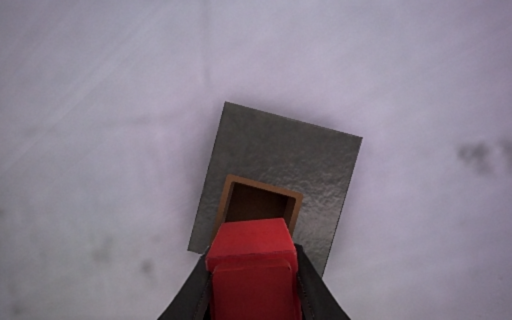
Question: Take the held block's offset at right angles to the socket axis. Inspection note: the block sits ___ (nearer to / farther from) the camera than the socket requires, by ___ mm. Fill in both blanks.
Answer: Farther from, 13 mm

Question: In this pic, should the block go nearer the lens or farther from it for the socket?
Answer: Nearer

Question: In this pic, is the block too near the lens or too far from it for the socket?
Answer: Too far

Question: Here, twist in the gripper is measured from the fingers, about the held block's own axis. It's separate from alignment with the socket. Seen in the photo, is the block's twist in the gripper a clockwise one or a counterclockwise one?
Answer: It's a counterclockwise twist.

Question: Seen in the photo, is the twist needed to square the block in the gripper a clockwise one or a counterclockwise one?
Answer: It's a clockwise twist.

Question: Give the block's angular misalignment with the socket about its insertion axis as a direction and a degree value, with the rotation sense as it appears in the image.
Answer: anticlockwise 20 deg

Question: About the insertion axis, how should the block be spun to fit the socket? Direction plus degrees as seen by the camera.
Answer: CW 20°

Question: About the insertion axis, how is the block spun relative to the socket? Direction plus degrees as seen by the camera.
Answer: CCW 20°
